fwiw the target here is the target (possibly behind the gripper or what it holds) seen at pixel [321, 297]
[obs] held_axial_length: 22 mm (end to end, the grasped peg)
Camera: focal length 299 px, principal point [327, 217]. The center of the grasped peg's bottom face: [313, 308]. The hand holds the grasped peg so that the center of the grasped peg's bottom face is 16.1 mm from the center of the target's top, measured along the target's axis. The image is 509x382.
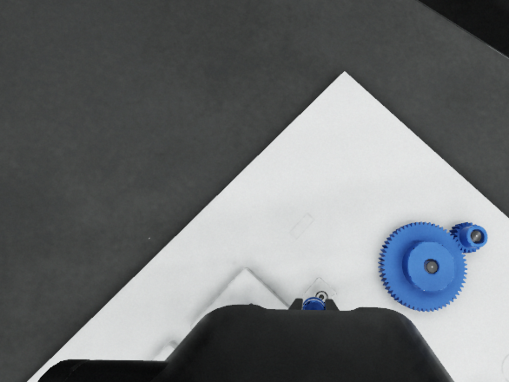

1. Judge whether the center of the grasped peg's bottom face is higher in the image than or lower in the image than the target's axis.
lower
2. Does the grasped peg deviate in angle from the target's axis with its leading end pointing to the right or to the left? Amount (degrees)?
Can't tell exactly from this view: probably between 15° left and 26° right. I'd look again from closer, or from another side.
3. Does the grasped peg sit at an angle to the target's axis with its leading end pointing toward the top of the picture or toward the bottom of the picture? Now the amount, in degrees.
Can't tell exactly from this view: probably between 15° up and 26° down. A closer look or another angle would help.
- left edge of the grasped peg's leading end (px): [301, 309]
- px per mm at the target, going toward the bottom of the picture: 1.6
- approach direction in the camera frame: [-0.10, 0.14, 0.99]
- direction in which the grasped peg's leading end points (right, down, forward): [-0.04, 0.17, 0.99]
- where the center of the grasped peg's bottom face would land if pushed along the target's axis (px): [312, 304]
